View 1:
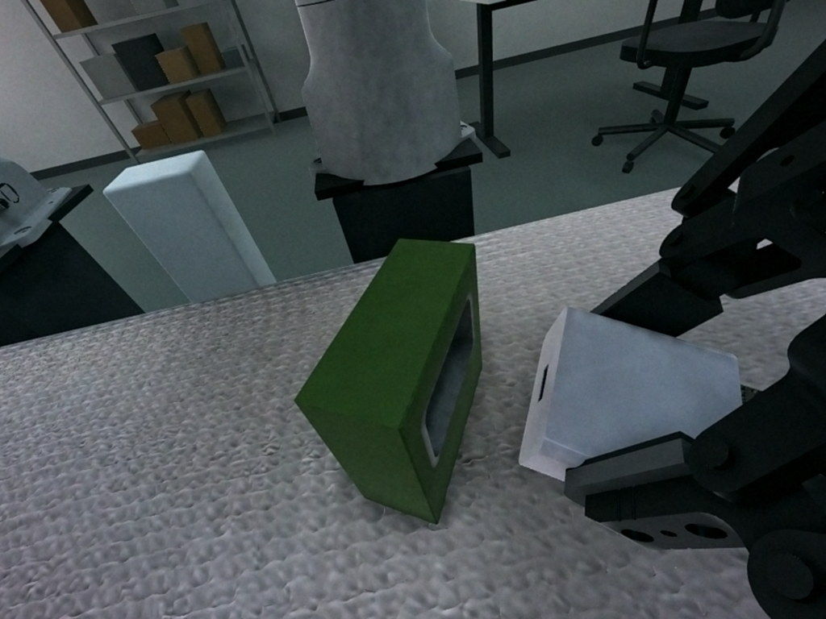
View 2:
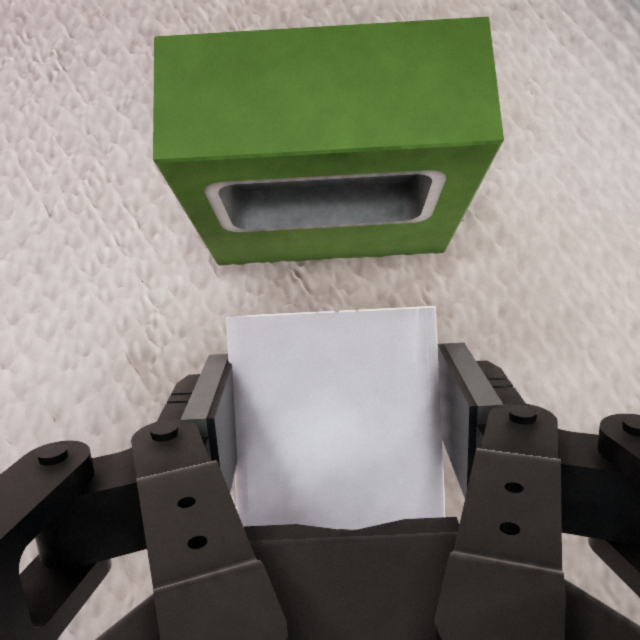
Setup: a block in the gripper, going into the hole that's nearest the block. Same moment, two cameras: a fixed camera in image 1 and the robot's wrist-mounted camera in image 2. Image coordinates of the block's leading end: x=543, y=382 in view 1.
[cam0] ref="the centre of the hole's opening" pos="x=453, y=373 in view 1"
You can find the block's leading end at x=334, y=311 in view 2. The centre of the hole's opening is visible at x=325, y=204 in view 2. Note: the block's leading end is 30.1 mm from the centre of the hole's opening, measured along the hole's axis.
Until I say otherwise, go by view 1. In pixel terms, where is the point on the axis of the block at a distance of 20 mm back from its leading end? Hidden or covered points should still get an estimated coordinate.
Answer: x=607, y=404

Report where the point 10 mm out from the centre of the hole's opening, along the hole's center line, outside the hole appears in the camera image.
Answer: x=481, y=379

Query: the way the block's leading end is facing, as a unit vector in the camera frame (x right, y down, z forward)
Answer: [-0.94, -0.30, 0.19]

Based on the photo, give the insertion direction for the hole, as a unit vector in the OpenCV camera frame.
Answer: [-0.92, -0.13, 0.36]

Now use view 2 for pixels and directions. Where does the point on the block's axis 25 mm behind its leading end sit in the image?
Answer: x=339, y=412

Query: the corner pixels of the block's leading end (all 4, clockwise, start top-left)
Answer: x=220, y=317, x=254, y=314, x=435, y=305, x=434, y=307

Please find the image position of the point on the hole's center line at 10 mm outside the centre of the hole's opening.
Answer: x=327, y=240

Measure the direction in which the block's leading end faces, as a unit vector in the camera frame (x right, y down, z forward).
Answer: [-0.05, -1.00, -0.03]

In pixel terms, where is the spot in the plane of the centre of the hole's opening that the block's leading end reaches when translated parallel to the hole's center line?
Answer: x=327, y=197

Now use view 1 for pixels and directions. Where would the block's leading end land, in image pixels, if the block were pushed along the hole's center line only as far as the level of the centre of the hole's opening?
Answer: x=453, y=365

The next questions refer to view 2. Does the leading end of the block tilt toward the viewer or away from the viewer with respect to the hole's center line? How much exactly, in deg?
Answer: toward, 14°

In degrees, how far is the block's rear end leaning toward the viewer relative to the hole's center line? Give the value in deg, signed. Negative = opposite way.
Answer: -14

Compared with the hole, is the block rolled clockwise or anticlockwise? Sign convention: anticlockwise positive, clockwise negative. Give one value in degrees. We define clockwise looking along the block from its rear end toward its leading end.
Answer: 10

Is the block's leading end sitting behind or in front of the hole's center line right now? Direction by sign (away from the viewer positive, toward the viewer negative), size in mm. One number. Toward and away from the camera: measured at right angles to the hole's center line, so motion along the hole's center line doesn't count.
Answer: -4.1

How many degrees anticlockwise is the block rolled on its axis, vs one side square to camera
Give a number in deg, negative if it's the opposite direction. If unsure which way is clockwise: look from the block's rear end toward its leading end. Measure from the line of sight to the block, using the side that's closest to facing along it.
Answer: 10

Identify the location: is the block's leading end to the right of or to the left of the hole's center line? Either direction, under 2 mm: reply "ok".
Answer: ok

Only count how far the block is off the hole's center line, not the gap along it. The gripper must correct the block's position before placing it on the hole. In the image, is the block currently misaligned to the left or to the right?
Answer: To the right

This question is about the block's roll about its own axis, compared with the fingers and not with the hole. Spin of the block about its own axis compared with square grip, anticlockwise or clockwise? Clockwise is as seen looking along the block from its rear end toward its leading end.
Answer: anticlockwise

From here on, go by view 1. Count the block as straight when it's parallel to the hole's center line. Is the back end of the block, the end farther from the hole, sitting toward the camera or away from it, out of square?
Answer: Away from it

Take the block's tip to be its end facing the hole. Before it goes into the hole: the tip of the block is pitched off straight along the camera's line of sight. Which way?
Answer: Toward the lens
